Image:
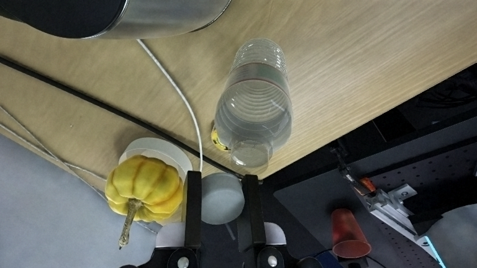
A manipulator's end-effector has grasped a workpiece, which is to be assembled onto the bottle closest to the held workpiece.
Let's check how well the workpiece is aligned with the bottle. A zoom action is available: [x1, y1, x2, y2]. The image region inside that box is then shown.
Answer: [150, 100, 300, 250]
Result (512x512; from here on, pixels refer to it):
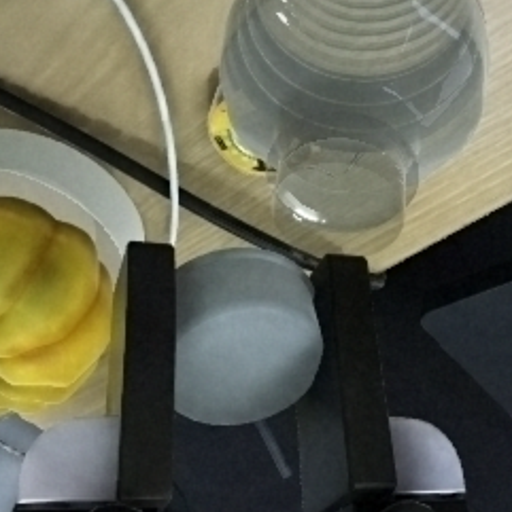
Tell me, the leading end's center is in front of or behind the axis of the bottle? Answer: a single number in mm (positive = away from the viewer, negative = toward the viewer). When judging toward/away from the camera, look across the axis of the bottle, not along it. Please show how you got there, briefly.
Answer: Leading end at [232, 314], bottle at [340, 188]
Gap along the axis ≈ 29.5 mm
Pushed straight on, it lands at [259, 197]
Its miss has a component of 22.8 px away from the viewer
Scale that way ≈ 3.69 px/mm
Offset = 22.8 / 3.69 = 6.2 mm
Answer: 6.2
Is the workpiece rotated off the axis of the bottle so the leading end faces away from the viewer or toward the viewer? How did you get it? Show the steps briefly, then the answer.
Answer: If it were straight, the workpiece would be seen about 53° from end-on
It's seen about 44° from end-on
Its tail end leans 53 - 44 = 9° toward the viewer, so its leading end points away from the viewer
Answer: away
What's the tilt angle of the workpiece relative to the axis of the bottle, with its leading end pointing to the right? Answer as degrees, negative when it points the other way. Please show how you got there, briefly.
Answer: Leading end at [232, 314]
10 mm back along its center line: [239, 358]
If it were straight, that would be at [220, 364]
The difference has a component of 18.1 px to the right
At about 6.26 px/mm, that's 18.1 / 6.26 = 2.9 mm
Its tail end leans asin(2.9 / 10) = 17° that way, so its leading end points to the left
Answer: -17
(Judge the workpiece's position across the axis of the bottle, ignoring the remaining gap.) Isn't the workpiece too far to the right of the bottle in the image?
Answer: No
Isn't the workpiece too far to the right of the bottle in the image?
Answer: No
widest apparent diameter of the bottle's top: 130 px
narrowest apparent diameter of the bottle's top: 96 px
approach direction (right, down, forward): [0.11, -0.60, 0.79]
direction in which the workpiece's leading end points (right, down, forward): [-0.20, -0.48, 0.85]
